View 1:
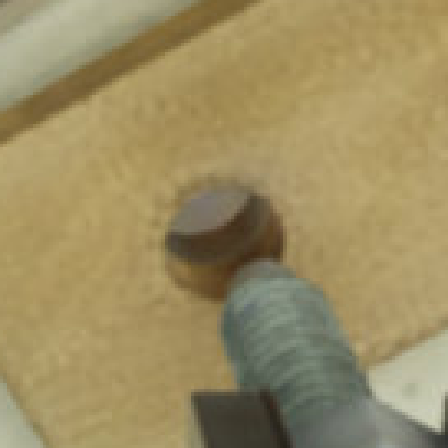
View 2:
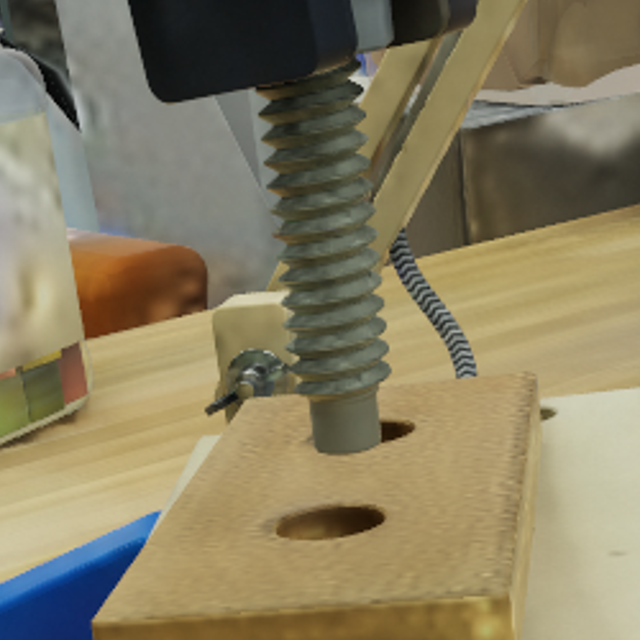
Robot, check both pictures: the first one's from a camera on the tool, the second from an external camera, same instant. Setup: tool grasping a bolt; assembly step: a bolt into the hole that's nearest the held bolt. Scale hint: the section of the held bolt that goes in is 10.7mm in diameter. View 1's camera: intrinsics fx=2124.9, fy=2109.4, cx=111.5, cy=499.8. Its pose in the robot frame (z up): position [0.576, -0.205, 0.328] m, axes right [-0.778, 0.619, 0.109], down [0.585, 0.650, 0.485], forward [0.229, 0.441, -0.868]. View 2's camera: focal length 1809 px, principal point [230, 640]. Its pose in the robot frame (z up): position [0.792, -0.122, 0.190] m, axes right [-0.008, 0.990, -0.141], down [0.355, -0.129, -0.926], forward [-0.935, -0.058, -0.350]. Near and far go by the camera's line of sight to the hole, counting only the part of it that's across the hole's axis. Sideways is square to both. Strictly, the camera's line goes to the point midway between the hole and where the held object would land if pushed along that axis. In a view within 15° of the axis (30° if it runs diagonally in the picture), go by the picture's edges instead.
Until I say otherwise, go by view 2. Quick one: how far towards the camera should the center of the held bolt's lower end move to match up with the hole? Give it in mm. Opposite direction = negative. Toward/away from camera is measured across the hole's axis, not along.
1
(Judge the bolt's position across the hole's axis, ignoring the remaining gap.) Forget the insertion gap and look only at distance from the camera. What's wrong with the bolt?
Too far from the camera.
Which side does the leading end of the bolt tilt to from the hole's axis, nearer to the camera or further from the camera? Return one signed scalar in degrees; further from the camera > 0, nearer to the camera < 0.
0
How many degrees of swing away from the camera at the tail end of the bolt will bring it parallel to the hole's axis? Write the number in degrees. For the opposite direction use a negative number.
0
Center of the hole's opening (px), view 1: [225, 245]
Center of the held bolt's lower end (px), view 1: [262, 291]
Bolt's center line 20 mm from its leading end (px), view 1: [300, 382]
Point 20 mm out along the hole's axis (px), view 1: [259, 326]
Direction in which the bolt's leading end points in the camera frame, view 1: [-0.11, -0.50, 0.86]
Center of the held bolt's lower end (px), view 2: [348, 447]
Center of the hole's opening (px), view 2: [330, 521]
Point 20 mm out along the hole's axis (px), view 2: [307, 342]
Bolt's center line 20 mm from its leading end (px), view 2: [328, 263]
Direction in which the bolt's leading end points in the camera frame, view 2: [0.13, 0.92, 0.36]
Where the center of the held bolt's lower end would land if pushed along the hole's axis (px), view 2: [356, 515]
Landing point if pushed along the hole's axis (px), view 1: [249, 260]
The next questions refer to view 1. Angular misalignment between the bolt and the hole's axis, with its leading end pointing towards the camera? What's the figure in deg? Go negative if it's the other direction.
1
